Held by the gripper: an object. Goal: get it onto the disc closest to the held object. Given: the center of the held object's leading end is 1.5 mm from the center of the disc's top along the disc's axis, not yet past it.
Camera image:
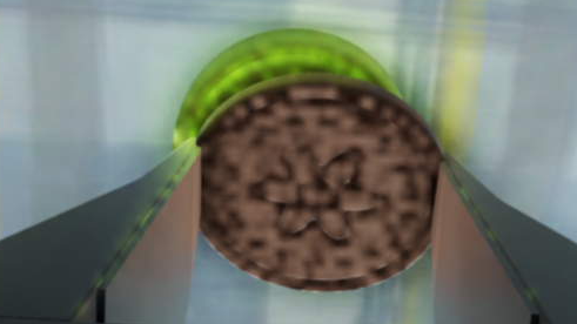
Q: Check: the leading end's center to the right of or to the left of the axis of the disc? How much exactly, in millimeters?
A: 5.0 mm right

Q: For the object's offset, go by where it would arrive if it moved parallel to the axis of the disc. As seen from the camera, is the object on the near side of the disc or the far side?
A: far

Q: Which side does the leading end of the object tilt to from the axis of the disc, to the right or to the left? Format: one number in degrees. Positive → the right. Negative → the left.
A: +1

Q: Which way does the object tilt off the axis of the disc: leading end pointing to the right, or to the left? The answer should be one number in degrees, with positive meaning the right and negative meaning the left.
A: +1

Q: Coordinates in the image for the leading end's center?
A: (318,178)

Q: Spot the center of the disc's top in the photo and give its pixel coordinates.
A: (292,157)

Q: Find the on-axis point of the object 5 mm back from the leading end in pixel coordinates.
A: (317,192)

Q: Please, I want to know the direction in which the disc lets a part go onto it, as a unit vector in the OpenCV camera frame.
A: [0.02, -0.45, 0.89]

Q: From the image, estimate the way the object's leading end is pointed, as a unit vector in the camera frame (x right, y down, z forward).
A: [0.03, -0.45, 0.89]

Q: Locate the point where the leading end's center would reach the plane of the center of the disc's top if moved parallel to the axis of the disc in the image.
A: (318,173)
